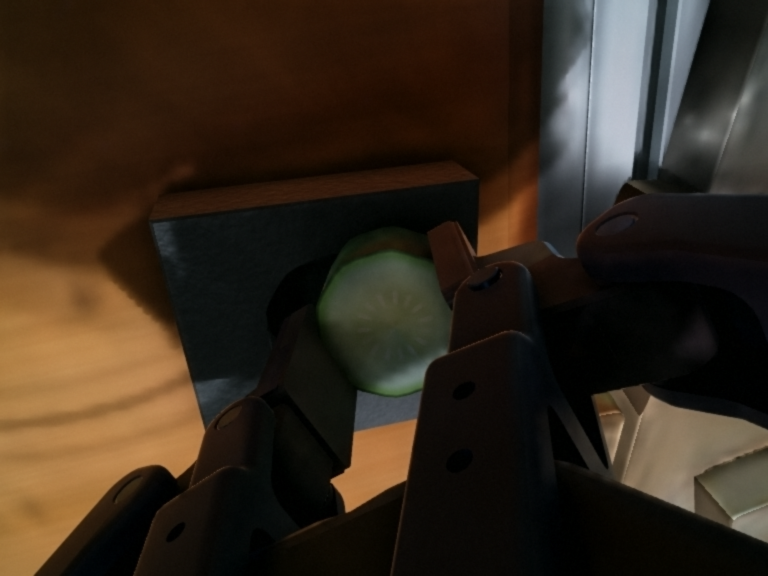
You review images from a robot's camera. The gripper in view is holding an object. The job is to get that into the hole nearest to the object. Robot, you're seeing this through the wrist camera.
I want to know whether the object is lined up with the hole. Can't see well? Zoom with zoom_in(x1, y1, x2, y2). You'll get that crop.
zoom_in(130, 116, 590, 576)
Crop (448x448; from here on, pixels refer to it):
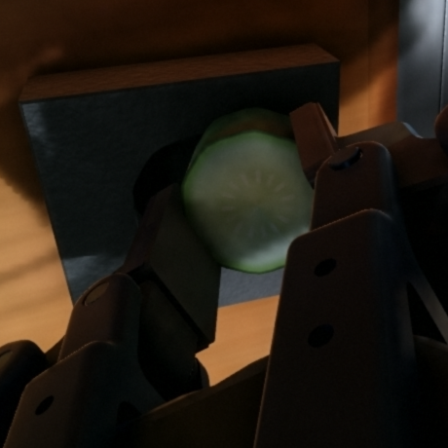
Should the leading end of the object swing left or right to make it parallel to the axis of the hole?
Left
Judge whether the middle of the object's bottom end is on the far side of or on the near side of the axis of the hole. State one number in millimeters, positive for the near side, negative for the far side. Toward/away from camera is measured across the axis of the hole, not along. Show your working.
Leading end at (258, 174), hole at (204, 200)
Gap along the axis ≈ 6.7 mm
Pushed straight in, it lands at (251, 163)
Its miss has a component of 15.2 px to the near side
Scale that way ≈ 3.13 px/mm
Offset = 15.2 / 3.13 = 4.9 mm
Final answer: 4.9
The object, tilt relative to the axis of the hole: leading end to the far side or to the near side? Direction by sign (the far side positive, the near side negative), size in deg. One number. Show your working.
Leading end at (258, 174)
10 mm back along its center line: (257, 188)
If it were straight, that would be at (268, 192)
The difference has a component of 6.8 px to the near side
At about 3.42 px/mm, that's 6.8 / 3.42 = 2.0 mm
Its tail end leans asin(2.0 / 10) = 12° that way, so its leading end points to the far side
Final answer: 12
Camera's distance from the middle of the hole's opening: 14.7 cm
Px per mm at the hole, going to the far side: 3.1
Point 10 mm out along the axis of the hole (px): (211, 219)
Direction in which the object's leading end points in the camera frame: [0.03, -0.35, 0.94]
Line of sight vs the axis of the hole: 32°
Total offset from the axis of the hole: 16.7 mm
